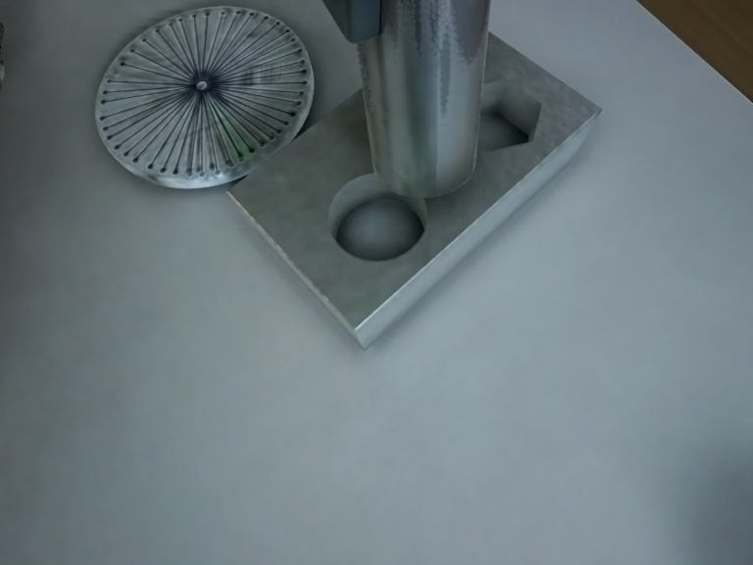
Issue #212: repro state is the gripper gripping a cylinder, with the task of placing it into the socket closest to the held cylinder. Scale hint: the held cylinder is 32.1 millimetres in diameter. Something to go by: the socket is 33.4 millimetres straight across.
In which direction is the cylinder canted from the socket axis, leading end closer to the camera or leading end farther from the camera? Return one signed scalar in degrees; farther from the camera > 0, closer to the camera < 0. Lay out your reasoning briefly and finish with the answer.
Leading end at [423, 163]
30 mm back along its center line: [421, 72]
If it were straight, that would be at [427, 93]
The difference has a component of 25.3 px farther from the camera
At about 3.05 px/mm, that's 25.3 / 3.05 = 8.3 mm
Its back end leans asin(8.3 / 30) = 16° that way, so its leading end points closer to the camera
=> -16

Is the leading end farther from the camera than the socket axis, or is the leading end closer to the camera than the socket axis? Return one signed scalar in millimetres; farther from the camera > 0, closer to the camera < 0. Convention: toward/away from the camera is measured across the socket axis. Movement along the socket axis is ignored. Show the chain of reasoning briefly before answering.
Leading end at [423, 163], socket at [377, 215]
Gap along the axis ≈ 11.6 mm
Pushed straight in, it lands at [422, 183]
Its miss has a component of 29.5 px farther from the camera
Scale that way ≈ 2.58 px/mm
Offset = 29.5 / 2.58 = 11.4 mm
=> 11.4

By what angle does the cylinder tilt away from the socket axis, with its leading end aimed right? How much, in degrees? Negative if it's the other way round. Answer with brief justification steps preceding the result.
Leading end at [423, 163]
30 mm back along its center line: [421, 72]
If it were straight, that would be at [427, 93]
The difference has a component of 4.6 px left
At about 3.89 px/mm, that's 4.6 / 3.89 = 1.2 mm
Its back end leans asin(1.2 / 30) = 2° that way, so its leading end points right
=> 2

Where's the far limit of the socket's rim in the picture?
[377, 172]

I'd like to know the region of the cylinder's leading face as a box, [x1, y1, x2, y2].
[373, 133, 474, 199]

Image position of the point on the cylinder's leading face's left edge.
[373, 167]

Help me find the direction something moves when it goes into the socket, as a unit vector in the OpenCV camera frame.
[0.07, 0.34, 0.94]

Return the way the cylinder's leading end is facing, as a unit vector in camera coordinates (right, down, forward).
[0.11, 0.58, 0.81]

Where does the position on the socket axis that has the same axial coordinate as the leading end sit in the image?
[375, 197]

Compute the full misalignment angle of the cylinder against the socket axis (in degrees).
16°
